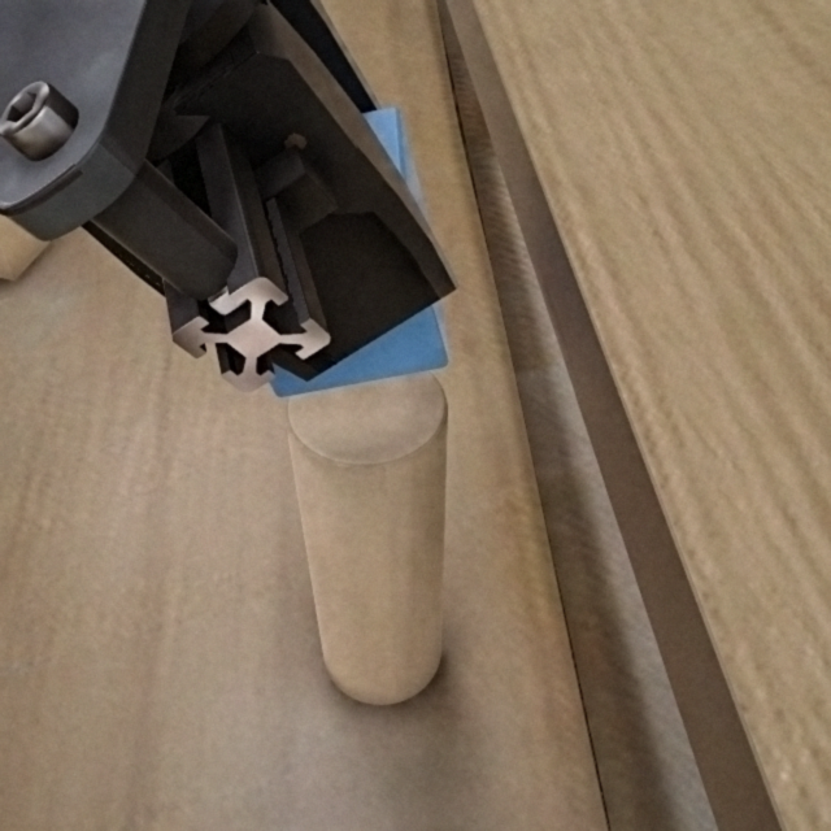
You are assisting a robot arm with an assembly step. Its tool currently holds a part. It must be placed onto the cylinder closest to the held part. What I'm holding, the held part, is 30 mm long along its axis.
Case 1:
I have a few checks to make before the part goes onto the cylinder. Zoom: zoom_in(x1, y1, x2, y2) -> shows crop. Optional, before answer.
zoom_in(200, 200, 560, 560)
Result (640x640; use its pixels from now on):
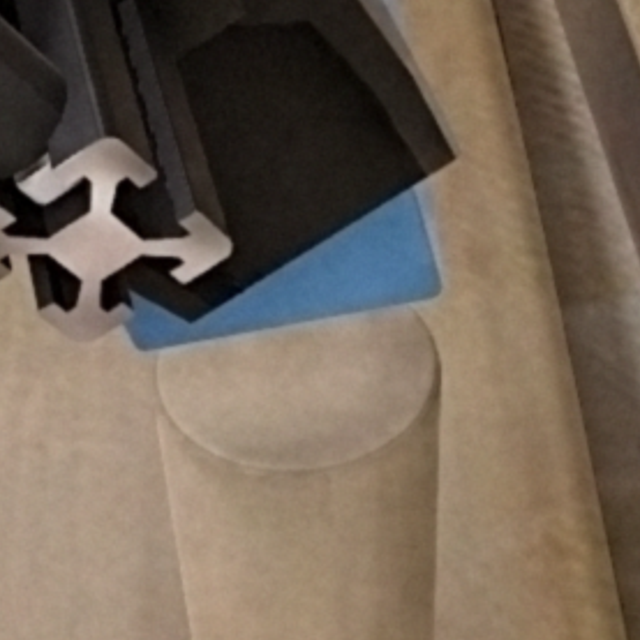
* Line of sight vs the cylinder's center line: 44°
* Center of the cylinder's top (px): (296,362)
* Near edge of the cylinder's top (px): (303,474)
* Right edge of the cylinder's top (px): (441,352)
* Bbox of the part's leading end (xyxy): [135, 82, 445, 356]
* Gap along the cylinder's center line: 19.6 mm
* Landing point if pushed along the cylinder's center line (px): (294,359)
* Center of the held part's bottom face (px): (284,214)

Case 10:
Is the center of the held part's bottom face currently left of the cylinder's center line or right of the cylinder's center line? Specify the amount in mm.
0.2 mm left
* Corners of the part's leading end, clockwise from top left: (141,139), (421,82), (445,299), (135,356)

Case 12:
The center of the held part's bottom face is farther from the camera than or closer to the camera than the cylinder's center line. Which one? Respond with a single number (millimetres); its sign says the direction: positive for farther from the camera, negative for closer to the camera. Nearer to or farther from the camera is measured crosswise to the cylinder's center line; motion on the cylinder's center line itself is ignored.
0.5
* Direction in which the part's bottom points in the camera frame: [0.21, 0.56, 0.80]

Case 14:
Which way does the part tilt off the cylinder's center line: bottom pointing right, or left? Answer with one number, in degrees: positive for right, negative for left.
12

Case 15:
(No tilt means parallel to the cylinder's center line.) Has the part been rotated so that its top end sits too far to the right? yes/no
no

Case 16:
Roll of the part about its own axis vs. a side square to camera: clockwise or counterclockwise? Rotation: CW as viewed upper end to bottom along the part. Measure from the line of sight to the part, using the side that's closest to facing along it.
Clockwise

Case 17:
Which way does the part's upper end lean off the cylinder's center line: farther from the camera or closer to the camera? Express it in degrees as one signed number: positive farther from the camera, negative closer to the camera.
-7
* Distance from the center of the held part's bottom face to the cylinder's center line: 0.5 mm
